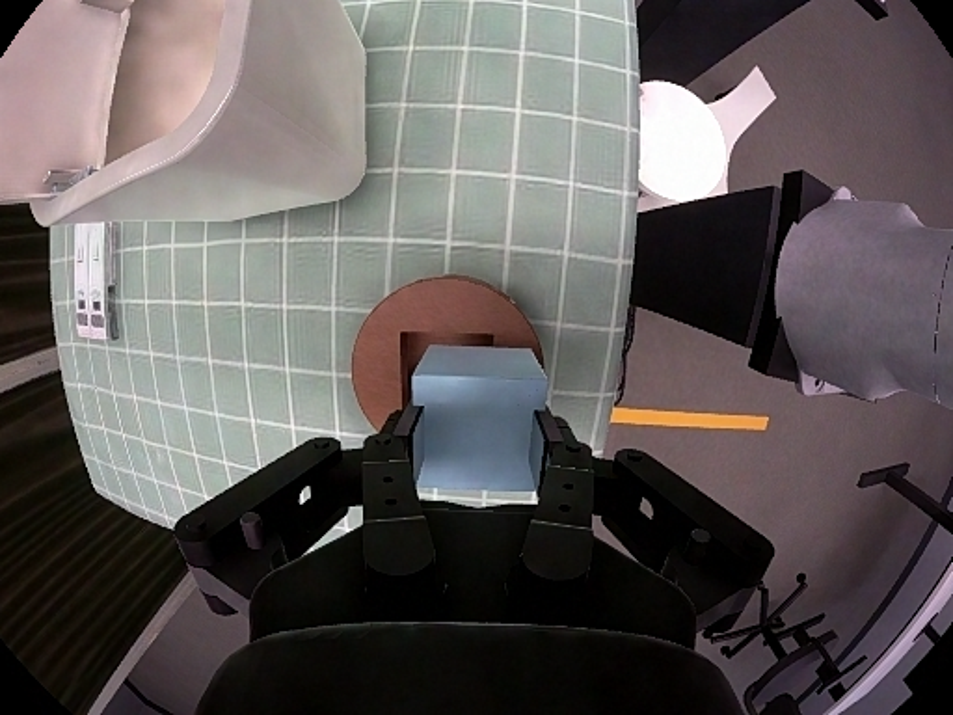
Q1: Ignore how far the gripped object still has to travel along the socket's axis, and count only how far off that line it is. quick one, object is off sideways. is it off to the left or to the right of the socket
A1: to the right
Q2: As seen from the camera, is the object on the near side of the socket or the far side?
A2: near
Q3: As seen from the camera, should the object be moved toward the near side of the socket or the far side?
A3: far
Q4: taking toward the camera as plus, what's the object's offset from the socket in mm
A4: +5 mm
